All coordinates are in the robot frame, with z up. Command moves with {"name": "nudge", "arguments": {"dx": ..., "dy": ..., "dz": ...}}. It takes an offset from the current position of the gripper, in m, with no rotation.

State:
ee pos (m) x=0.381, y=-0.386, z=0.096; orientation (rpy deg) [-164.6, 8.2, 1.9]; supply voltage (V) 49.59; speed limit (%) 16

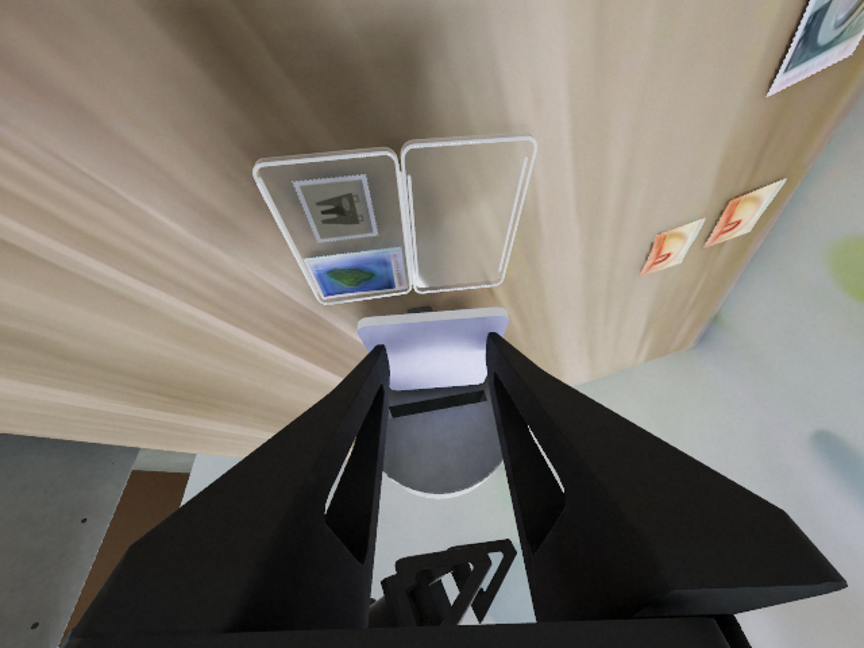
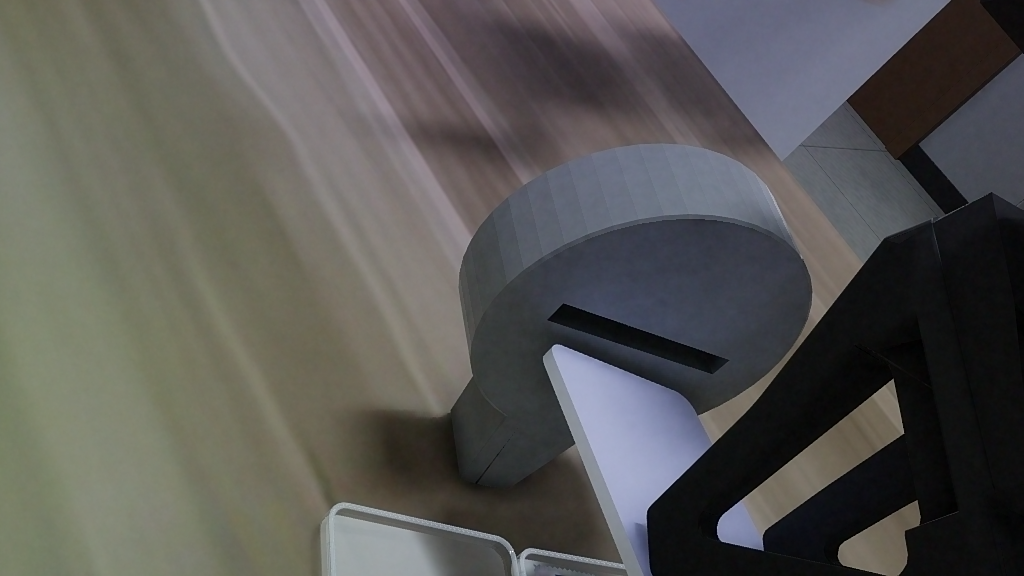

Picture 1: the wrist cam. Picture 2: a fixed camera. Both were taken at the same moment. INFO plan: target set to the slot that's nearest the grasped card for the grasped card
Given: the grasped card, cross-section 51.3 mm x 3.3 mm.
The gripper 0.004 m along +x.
{"name": "nudge", "arguments": {"dx": 0.004, "dy": 0.000, "dz": 0.000}}
